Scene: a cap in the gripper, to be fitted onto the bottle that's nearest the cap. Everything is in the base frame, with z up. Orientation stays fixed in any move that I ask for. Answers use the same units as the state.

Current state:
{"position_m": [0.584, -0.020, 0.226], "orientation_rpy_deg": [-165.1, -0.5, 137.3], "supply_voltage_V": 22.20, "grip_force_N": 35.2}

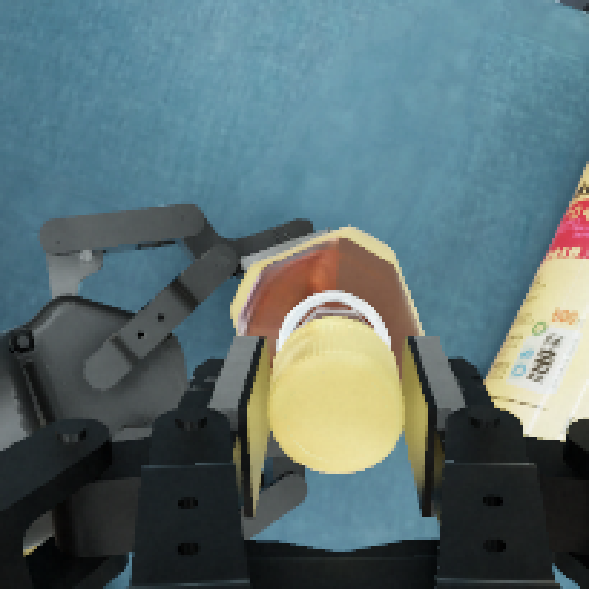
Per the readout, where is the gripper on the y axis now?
-0.020
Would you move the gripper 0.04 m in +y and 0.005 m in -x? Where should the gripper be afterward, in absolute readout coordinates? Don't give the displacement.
[0.579, 0.020, 0.226]
